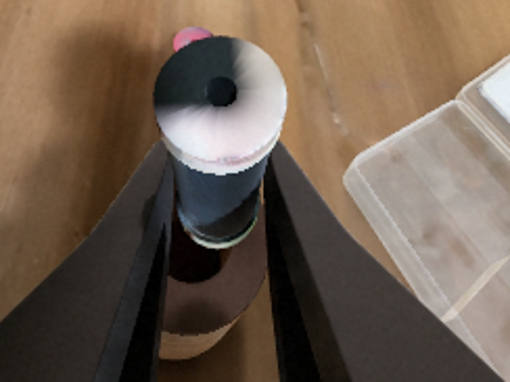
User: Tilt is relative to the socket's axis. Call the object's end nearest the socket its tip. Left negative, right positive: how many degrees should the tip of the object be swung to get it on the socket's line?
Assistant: -5°
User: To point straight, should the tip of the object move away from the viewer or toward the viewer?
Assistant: toward
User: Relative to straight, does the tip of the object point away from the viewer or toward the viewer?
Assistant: away
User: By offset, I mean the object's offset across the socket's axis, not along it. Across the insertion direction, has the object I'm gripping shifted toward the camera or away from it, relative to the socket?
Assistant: It has shifted away from the camera.
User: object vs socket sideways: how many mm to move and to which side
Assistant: 3 mm, left
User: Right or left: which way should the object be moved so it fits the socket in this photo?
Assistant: left
